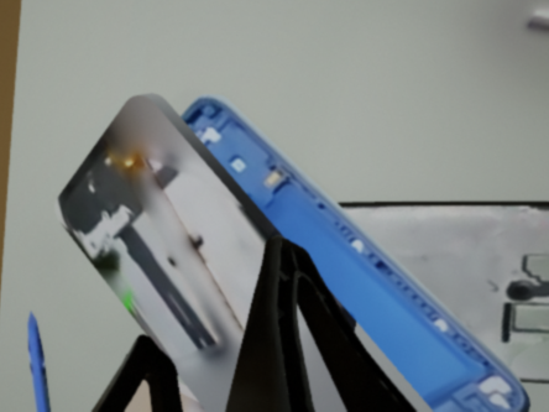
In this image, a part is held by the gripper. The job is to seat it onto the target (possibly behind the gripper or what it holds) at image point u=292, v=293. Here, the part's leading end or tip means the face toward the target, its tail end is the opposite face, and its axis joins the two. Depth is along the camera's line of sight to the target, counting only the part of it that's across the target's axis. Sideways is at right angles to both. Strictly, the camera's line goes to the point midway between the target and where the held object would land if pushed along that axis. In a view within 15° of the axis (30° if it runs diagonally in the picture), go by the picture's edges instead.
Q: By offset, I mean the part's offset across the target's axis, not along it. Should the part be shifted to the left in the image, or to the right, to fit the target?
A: It should be shifted to the right.
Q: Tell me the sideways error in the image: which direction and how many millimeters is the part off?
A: Left, 20.4 mm
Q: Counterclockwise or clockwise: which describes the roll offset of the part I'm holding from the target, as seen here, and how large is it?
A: Clockwise, 6°.
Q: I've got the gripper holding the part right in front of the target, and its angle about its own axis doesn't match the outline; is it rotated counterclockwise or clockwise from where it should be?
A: It's rotated 6° clockwise from where it should be.
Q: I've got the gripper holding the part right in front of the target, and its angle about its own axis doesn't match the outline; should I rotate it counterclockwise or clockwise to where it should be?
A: Rotate it 6° counterclockwise.
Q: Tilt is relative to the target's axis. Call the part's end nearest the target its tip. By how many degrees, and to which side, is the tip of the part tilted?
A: 2° to the right
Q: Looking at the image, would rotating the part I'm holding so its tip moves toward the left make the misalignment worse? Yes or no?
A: No
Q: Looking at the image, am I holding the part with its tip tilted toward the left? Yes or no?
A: No
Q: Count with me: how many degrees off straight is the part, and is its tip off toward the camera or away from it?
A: 9 degrees, toward the camera.
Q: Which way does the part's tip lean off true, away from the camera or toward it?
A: Toward
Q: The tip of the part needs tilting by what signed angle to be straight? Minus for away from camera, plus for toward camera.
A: -9°
